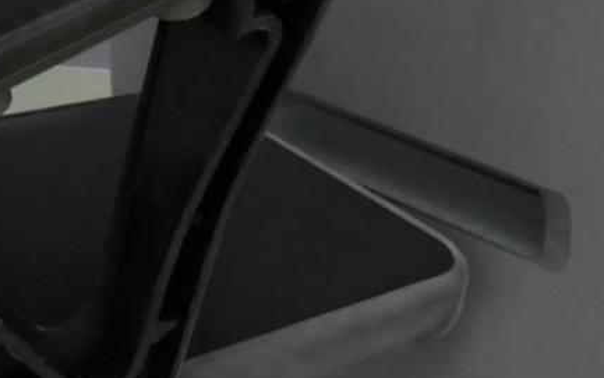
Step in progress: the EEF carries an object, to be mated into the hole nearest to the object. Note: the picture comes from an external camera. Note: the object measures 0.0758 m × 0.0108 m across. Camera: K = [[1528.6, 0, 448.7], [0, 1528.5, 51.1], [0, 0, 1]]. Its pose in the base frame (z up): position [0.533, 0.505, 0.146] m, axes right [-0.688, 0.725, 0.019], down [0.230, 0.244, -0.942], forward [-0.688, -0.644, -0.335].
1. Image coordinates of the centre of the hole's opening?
(364, 153)
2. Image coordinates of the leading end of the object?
(327, 191)
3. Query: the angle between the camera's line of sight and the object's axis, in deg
48
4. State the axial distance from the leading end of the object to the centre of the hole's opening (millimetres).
1.6
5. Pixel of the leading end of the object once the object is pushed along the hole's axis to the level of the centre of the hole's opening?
(334, 189)
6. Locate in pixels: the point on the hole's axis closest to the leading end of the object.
(357, 156)
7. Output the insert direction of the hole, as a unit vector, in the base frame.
[-1.00, 0.00, 0.00]
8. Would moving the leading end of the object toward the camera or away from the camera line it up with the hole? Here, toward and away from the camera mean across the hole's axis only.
toward
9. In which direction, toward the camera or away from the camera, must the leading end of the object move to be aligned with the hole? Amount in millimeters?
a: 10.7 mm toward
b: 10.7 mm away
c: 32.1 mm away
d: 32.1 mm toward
a
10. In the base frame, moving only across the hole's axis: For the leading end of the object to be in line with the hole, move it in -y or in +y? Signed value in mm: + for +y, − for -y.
7.2
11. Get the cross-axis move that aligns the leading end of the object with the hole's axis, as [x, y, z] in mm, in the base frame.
[0.0, 7.2, 8.7]
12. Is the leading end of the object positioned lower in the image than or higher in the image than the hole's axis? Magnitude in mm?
3.6 mm lower
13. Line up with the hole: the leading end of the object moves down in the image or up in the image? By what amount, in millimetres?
3.6 mm up
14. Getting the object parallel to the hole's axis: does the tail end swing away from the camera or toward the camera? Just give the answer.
away
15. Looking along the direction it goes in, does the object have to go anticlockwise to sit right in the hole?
Yes
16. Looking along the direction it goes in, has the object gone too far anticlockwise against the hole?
No
